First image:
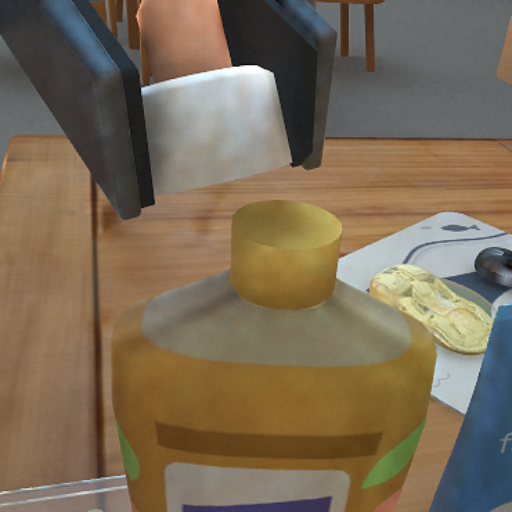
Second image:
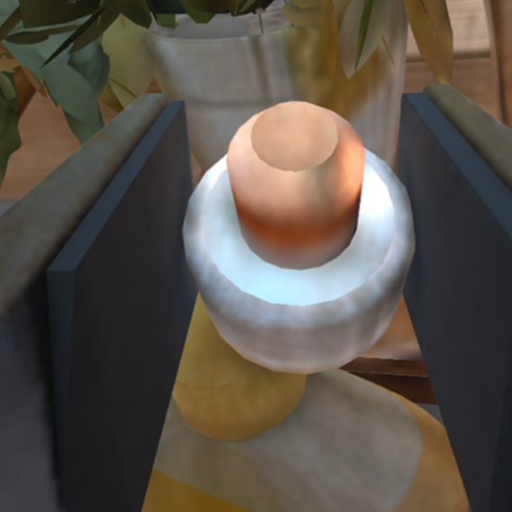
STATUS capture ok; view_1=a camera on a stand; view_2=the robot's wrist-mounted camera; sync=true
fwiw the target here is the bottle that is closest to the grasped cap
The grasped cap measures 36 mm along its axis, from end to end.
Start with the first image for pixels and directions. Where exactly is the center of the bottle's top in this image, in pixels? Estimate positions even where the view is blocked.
[287, 223]
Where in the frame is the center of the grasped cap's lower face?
[219, 177]
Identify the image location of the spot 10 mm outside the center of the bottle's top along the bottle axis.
[291, 180]
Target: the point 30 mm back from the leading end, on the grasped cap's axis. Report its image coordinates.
[179, 19]
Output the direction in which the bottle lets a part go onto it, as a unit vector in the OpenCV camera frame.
[-0.10, 0.81, 0.57]
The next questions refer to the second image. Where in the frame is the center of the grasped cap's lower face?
[301, 277]
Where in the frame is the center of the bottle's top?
[222, 327]
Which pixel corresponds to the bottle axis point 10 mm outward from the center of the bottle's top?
[208, 286]
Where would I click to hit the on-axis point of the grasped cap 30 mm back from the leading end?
[296, 168]
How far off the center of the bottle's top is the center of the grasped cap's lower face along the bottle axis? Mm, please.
12 mm
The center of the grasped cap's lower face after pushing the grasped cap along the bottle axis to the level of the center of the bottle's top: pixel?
[312, 327]
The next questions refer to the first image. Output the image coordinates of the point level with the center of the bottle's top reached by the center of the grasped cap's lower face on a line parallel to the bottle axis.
[218, 228]
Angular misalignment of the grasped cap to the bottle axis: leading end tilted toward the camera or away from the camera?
Toward
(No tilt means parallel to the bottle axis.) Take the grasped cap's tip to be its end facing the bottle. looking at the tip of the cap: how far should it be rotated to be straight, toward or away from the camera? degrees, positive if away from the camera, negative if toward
+17.5°
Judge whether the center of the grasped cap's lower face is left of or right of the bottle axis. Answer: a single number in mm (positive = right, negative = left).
-15
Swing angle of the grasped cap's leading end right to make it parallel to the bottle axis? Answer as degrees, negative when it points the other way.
-16.5
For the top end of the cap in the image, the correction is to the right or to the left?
right
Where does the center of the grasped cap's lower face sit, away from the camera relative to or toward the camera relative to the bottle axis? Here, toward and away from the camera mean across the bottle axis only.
Toward
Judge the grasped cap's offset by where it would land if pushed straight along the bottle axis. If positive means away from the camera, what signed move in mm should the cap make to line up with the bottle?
+5 mm
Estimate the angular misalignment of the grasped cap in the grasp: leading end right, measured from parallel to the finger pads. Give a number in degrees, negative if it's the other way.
-0.6
